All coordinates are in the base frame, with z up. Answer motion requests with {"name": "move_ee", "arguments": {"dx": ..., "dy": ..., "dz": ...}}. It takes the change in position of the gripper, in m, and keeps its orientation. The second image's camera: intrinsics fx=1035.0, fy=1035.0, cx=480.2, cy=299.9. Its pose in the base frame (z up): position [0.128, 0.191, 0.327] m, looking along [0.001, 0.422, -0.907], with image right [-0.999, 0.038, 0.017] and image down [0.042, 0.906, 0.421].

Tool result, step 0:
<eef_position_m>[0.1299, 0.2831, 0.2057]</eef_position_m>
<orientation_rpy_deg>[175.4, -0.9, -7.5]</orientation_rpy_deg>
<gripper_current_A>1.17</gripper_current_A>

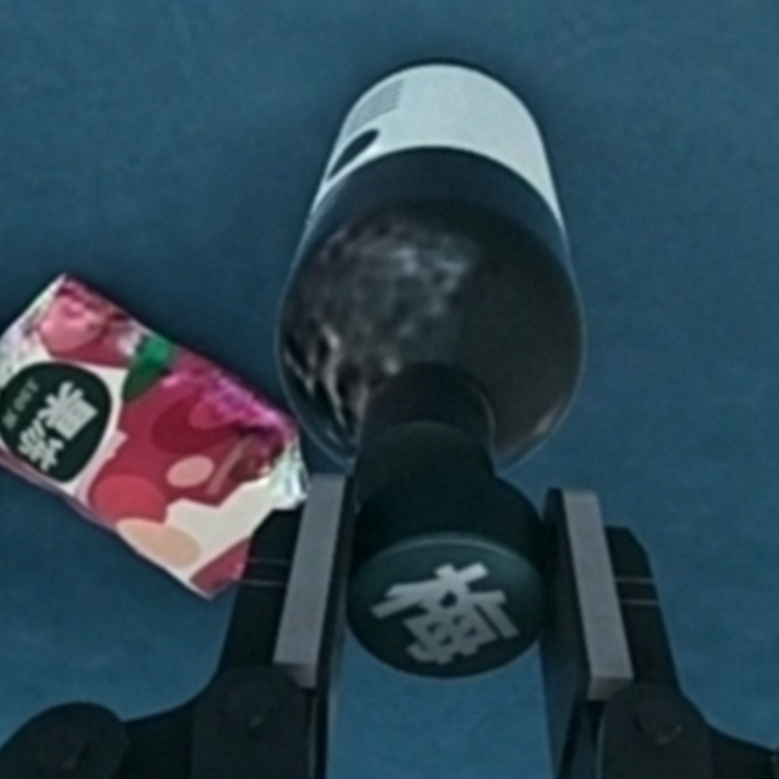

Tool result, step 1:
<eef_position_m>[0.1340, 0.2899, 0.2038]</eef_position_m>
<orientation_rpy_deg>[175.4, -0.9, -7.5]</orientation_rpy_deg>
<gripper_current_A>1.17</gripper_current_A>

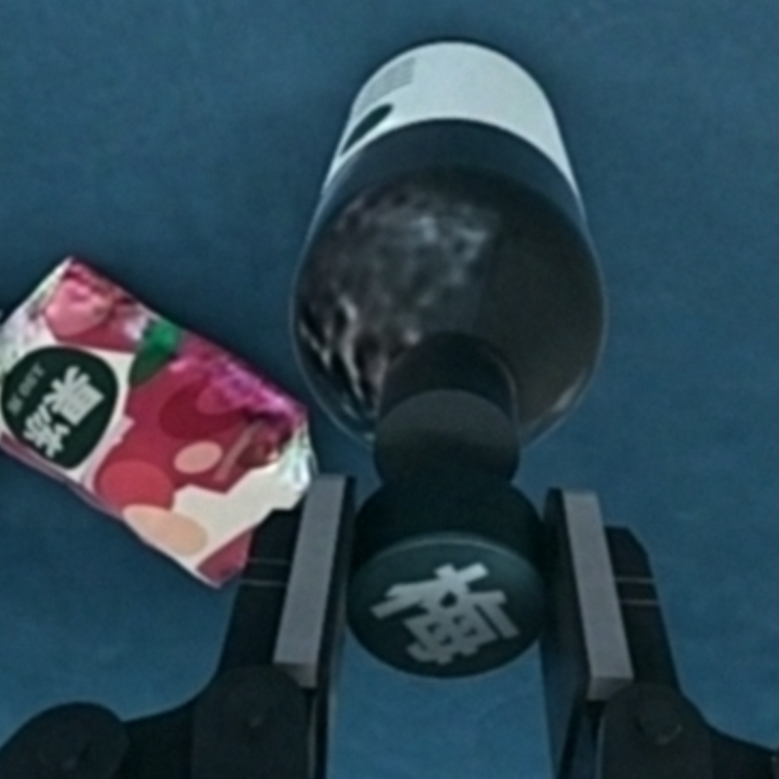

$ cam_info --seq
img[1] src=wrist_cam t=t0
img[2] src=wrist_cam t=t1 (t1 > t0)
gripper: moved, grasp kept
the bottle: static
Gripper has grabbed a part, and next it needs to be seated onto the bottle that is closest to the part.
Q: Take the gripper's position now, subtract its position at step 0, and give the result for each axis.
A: [0.0041, 0.0068, -0.0019]
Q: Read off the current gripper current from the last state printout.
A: 1.17 A
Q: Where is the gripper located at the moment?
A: [0.1340, 0.2899, 0.2038]
